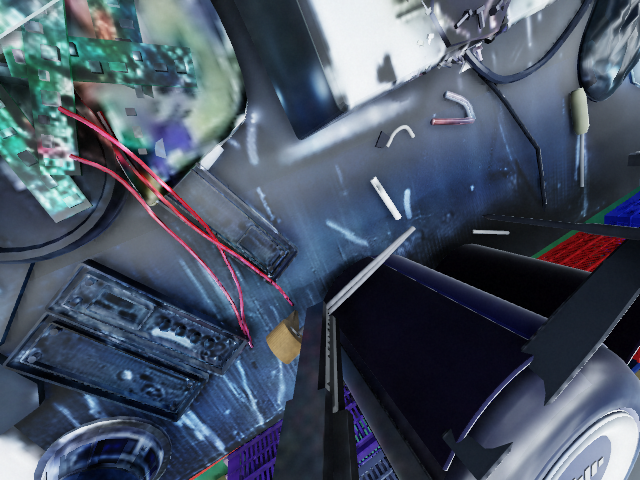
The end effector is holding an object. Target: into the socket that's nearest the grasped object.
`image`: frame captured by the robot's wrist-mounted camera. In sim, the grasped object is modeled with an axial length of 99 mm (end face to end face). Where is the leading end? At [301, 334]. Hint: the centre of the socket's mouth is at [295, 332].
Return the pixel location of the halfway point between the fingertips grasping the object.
[322, 315]
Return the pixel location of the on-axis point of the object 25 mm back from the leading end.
[329, 307]
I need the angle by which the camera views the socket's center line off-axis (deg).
77
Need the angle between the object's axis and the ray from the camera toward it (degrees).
73
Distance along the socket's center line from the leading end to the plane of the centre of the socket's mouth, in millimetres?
1.4 mm
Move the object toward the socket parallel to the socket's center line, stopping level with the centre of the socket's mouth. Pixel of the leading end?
[299, 336]
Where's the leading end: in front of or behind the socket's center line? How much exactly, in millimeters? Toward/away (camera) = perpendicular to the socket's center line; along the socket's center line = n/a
Can't tell exactly from this view: probably between 1.0 mm in front and 11.0 mm behind. I'd look again from closer, or from another side.
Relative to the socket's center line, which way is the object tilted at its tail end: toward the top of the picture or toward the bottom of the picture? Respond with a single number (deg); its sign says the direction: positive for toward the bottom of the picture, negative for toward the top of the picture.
1
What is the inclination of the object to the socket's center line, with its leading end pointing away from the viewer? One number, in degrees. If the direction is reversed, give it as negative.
4
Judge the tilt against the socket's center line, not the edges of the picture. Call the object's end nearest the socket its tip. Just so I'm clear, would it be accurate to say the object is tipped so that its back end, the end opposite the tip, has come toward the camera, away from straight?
Yes
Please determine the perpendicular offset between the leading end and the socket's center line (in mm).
4.1
